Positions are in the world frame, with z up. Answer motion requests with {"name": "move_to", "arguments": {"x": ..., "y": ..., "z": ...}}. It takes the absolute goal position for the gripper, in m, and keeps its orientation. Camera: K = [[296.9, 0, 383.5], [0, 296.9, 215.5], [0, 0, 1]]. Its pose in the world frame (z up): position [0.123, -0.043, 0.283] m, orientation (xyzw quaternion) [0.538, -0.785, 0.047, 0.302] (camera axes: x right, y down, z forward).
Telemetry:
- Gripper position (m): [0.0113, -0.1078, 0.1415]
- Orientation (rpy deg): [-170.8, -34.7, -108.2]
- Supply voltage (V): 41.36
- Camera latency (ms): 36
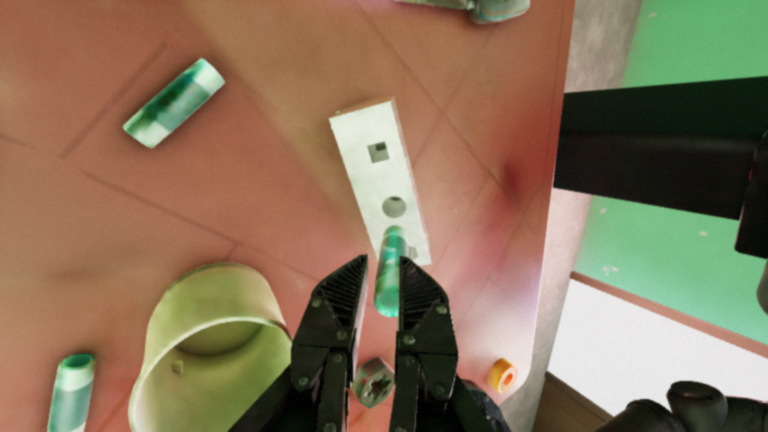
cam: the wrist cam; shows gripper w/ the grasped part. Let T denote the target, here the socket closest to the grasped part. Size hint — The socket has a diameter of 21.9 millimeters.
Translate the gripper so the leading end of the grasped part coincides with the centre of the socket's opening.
{"name": "move_to", "arguments": {"x": 0.0244, "y": -0.1256, "z": 0.1193}}
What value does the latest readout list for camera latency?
36 ms
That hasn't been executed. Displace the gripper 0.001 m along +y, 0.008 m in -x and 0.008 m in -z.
{"name": "move_to", "arguments": {"x": 0.0033, "y": -0.1068, "z": 0.1335}}
